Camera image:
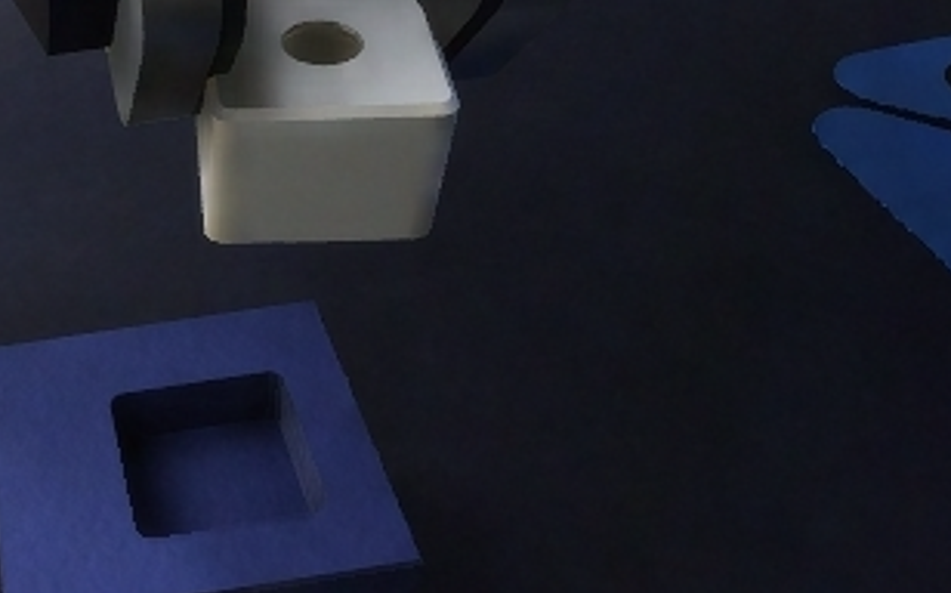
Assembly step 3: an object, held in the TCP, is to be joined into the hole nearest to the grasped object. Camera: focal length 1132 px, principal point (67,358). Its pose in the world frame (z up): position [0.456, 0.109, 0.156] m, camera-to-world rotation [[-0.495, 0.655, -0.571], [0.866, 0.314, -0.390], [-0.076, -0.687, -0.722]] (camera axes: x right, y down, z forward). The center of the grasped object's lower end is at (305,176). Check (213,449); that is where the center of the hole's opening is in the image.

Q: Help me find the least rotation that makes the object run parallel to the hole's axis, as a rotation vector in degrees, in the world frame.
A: [1, 0, 0]
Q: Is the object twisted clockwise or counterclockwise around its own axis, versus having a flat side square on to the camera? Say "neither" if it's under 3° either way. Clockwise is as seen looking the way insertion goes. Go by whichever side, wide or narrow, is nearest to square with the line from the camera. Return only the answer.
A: counterclockwise
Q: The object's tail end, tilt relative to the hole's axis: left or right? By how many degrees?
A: 1° right
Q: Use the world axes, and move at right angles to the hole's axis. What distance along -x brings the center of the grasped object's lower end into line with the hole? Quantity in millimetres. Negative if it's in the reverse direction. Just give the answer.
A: -8
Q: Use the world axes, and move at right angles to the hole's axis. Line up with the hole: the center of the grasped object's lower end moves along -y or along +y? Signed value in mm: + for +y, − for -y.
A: -4
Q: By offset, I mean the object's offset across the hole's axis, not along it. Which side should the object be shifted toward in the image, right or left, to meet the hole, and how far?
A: Left, 6 mm
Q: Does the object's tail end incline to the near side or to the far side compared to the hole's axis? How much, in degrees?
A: 1° to the near side
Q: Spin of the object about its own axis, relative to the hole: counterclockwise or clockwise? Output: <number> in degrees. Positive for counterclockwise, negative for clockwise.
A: -9
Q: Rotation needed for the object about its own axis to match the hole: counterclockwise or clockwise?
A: counterclockwise
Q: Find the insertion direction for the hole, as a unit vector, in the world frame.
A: [0.00, 0.00, -1.00]
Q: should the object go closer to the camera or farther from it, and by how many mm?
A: closer to the camera, 6 mm
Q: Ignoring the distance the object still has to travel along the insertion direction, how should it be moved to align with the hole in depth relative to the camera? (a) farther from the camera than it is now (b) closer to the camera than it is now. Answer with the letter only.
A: b
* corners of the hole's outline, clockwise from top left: (107,395), (280,369), (332,510), (138,540)
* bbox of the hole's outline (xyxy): [107, 369, 332, 540]
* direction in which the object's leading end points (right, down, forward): [0.06, 0.67, 0.74]
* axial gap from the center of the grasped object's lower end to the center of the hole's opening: 27 mm
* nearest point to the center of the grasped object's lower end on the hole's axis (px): (220,223)
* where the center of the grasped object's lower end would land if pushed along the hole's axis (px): (284,404)
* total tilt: 1°
